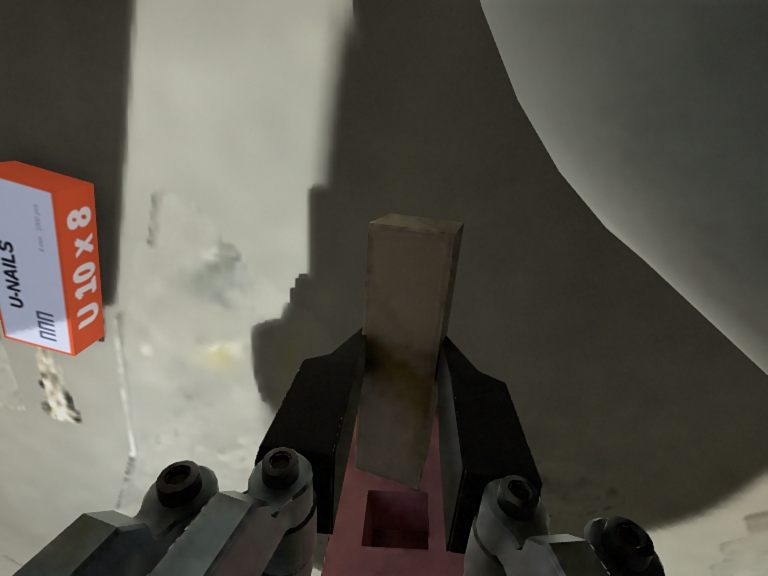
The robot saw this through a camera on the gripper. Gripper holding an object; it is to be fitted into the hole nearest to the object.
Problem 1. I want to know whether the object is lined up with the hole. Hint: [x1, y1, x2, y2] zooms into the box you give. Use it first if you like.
[120, 126, 570, 576]
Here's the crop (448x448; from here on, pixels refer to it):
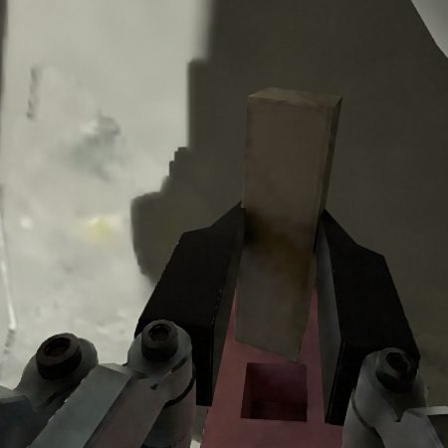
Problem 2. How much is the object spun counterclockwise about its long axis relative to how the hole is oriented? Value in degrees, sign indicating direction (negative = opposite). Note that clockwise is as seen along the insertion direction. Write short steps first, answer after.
Across its leading end, its midline runs from (242, 321) to (303, 340)
Matched to the hole, that would run from (240, 327) to (303, 334)
So it's rolled about 14° clockwise
=> -14
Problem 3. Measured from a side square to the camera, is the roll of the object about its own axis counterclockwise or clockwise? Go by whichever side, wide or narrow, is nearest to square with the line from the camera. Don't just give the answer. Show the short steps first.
Across its leading end, its midline runs from (242, 321) to (303, 340)
Square to the camera, that would run from (241, 326) to (303, 335)
So it's rolled about 12° clockwise
=> clockwise
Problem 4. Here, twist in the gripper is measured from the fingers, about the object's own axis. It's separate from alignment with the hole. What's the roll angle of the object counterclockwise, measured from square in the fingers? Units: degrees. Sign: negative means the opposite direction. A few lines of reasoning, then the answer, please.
Across its leading end, its midline runs from (242, 321) to (303, 340)
Square in the fingers, that would run from (240, 326) to (303, 334)
So it's rolled about 13° clockwise
=> -13
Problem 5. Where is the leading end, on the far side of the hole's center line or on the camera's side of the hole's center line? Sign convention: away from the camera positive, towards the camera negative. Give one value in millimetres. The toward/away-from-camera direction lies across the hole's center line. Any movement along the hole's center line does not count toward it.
+0.1
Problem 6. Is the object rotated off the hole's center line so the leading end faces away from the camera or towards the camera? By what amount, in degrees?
7° towards
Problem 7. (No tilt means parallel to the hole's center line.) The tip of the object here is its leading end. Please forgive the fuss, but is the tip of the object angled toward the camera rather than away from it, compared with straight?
Yes
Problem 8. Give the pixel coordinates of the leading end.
(272, 330)
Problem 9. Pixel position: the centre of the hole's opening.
(275, 390)
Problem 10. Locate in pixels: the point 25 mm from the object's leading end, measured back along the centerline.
(278, 272)
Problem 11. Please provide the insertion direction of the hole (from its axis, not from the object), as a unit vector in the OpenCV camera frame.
[0.06, 0.89, 0.46]
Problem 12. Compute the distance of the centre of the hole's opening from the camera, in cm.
17.2 cm
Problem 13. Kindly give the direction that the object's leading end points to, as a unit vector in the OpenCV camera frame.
[-0.08, 0.93, 0.35]
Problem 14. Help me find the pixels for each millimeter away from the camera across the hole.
2.5
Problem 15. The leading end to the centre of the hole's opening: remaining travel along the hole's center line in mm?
35.3 mm
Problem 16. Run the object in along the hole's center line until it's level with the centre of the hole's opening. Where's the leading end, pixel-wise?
(276, 389)
